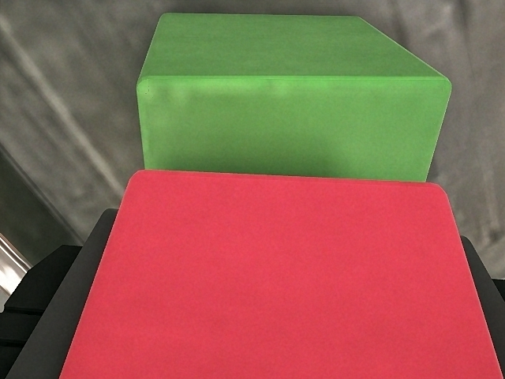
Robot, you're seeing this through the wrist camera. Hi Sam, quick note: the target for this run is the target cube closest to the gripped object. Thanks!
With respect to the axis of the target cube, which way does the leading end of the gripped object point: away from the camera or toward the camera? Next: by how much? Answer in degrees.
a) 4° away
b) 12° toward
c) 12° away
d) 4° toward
b
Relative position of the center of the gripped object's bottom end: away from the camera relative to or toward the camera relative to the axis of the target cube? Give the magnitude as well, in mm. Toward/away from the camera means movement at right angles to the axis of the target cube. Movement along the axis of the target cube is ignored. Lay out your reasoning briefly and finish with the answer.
Leading end at (279, 258), target cube at (289, 215)
Gap along the axis ≈ 17.5 mm
Pushed straight on, it lands at (264, 192)
Its miss has a component of 29.3 px toward the camera
Scale that way ≈ 4.56 px/mm
Offset = 29.3 / 4.56 = 6.4 mm
So: Toward, 6.4 mm
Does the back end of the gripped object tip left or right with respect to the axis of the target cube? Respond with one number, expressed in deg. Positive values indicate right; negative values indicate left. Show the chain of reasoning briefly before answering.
Leading end at (279, 258)
10 mm back along its center line: (277, 324)
If it were straight, that would be at (291, 312)
The difference has a component of 17.5 px left
At about 7.98 px/mm, that's 17.5 / 7.98 = 2.2 mm
Its back end leans asin(2.2 / 10) = 13° that way, so its leading end points right
So: -13
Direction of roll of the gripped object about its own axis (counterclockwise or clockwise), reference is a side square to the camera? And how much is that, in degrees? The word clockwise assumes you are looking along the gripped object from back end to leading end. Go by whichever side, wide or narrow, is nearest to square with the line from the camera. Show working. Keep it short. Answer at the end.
Across its leading end, its midline runs from (155, 251) to (406, 265)
Square to the camera, that would run from (156, 253) to (407, 263)
So it's rolled about 1° clockwise
So: Clockwise, 1°
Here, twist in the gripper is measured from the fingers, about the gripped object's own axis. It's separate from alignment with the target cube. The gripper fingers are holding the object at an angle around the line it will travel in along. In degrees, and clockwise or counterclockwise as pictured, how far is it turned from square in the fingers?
2 degrees, counterclockwise
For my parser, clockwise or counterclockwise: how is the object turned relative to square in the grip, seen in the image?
counterclockwise
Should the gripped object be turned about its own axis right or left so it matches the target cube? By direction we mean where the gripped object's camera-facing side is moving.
Right
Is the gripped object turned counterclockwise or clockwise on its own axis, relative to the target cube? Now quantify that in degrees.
Counterclockwise, 2°
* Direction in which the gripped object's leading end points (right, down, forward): [0.07, -0.73, 0.68]
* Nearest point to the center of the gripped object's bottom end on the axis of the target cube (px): (308, 284)
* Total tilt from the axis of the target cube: 18°
